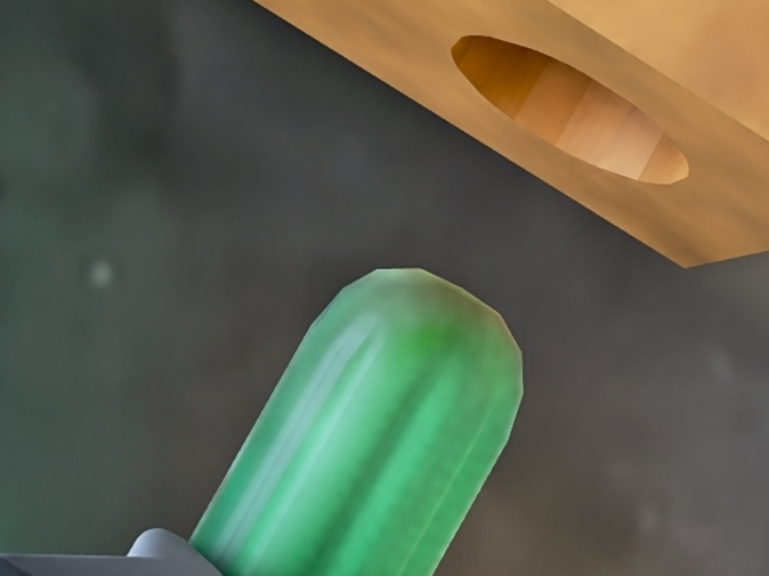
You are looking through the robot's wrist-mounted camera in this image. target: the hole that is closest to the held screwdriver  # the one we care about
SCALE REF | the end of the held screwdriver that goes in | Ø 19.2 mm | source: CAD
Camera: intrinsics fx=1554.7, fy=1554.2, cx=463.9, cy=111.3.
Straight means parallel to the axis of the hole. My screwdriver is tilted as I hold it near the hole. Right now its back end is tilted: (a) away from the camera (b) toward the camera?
a
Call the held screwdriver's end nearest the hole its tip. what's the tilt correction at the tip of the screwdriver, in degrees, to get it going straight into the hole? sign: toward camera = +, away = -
-12.7°
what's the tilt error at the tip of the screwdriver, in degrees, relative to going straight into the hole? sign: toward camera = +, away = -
+12.7°
